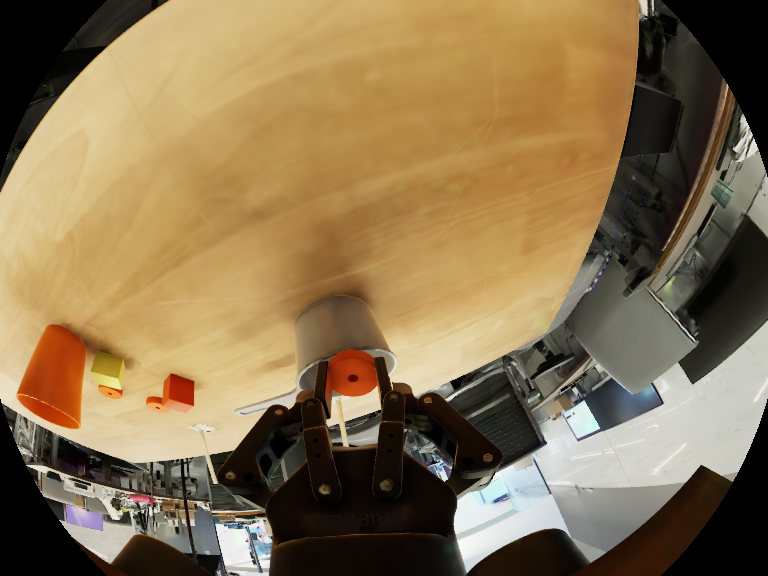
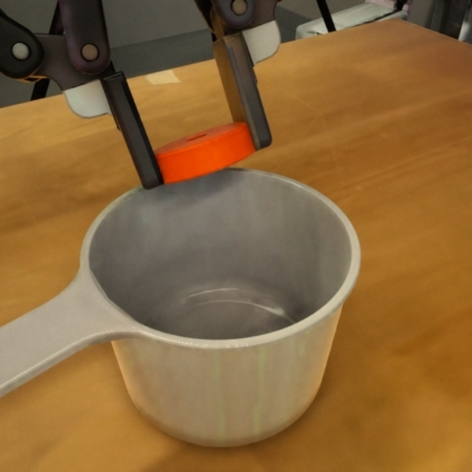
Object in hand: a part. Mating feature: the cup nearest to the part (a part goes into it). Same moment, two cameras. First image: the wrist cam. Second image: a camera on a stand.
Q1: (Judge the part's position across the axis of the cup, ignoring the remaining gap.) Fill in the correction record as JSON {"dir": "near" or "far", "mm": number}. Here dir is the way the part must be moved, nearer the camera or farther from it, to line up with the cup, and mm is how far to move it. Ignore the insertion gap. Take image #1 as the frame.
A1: {"dir": "far", "mm": 30}

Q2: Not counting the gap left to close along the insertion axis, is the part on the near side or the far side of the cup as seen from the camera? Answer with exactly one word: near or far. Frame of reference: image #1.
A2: near

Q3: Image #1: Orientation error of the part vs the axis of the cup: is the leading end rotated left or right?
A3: right

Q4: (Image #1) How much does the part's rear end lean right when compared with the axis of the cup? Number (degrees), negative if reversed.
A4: -10

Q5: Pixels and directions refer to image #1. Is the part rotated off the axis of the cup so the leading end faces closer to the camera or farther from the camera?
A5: farther

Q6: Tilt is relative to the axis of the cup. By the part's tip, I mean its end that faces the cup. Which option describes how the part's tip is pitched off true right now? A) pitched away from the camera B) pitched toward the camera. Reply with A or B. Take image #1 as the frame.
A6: A
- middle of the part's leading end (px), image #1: (353, 369)
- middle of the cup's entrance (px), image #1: (347, 377)
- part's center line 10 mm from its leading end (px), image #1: (353, 378)
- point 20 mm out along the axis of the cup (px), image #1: (354, 398)
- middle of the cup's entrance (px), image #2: (221, 239)
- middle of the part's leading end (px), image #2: (206, 165)
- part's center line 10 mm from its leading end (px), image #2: (197, 137)
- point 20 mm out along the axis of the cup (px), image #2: (219, 185)
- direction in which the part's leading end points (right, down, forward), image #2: [0.31, 0.91, 0.29]
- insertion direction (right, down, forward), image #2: [0.00, 0.78, 0.63]
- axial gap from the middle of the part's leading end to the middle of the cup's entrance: 9 mm
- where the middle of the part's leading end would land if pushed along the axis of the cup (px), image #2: (207, 186)
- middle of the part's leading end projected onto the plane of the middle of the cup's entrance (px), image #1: (349, 359)
